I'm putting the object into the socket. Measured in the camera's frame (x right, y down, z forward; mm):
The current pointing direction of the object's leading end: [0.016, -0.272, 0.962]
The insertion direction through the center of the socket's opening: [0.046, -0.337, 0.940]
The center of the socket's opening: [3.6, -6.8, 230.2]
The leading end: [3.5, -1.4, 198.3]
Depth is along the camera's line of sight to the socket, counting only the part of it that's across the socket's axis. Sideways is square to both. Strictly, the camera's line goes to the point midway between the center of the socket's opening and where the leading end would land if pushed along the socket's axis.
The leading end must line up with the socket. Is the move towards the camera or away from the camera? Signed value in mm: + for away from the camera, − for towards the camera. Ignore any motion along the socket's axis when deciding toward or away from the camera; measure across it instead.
5.8

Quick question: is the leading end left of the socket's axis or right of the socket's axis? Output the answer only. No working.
right

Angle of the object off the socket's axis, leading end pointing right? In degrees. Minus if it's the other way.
-1

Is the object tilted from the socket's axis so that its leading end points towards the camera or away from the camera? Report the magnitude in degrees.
away, 4°
